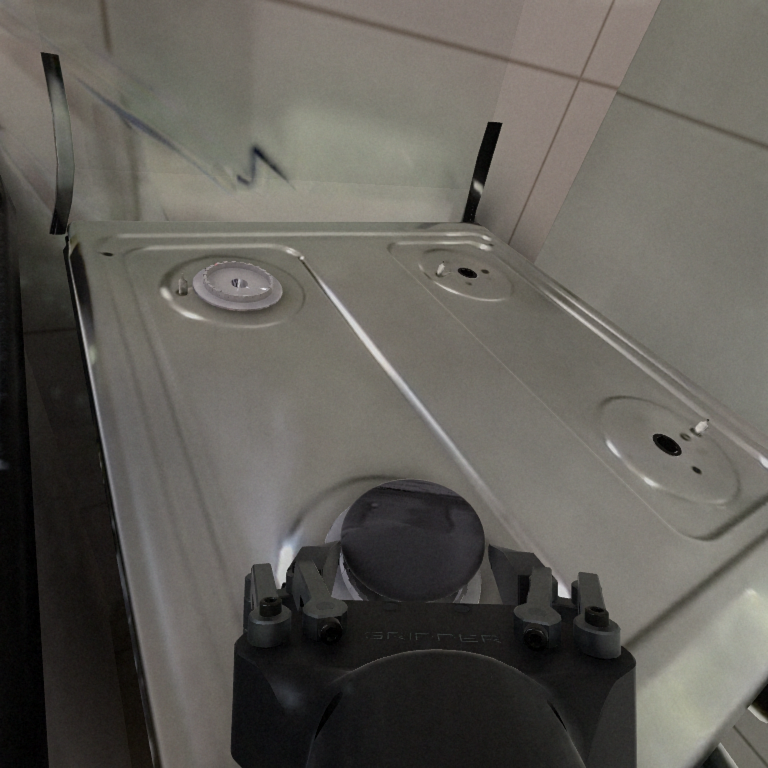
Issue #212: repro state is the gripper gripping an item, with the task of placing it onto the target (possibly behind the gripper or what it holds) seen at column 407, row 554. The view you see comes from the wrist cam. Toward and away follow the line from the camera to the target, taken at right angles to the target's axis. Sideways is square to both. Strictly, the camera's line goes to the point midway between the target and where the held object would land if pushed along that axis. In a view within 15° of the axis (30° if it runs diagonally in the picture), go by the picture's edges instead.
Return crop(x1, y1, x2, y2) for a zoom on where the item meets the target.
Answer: crop(300, 440, 550, 690)
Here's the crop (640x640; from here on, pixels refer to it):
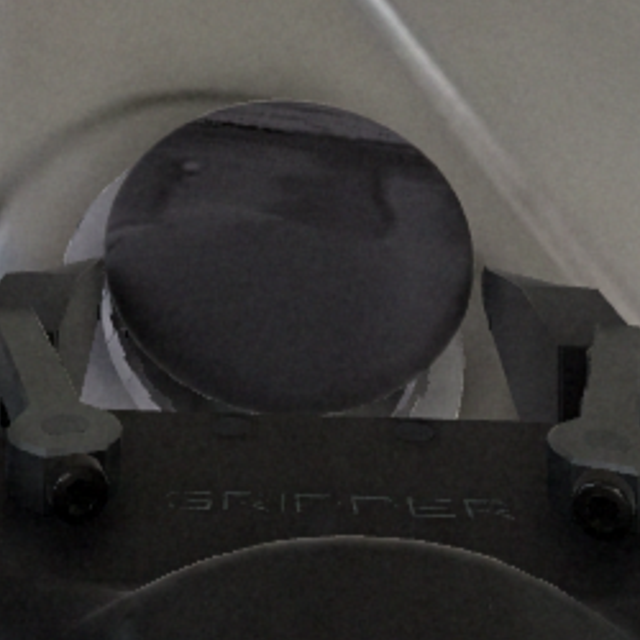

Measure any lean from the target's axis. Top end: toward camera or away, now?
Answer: away

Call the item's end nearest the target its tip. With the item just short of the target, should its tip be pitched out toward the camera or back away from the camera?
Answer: Back away from the camera

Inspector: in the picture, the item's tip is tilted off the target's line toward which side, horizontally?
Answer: Right

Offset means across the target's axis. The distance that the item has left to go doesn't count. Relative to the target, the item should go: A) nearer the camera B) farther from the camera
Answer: A

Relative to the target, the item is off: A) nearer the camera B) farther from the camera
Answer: B

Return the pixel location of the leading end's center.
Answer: (288, 246)

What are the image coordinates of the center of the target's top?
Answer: (275, 292)

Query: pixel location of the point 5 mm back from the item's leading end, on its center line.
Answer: (288, 228)

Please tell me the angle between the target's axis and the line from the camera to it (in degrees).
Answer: 33°

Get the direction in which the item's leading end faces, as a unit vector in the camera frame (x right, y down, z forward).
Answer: [0.01, 0.85, 0.52]

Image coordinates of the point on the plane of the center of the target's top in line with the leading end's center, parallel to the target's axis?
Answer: (273, 275)

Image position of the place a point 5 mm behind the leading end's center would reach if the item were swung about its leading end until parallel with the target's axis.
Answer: (295, 232)

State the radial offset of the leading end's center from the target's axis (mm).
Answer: 3.7 mm
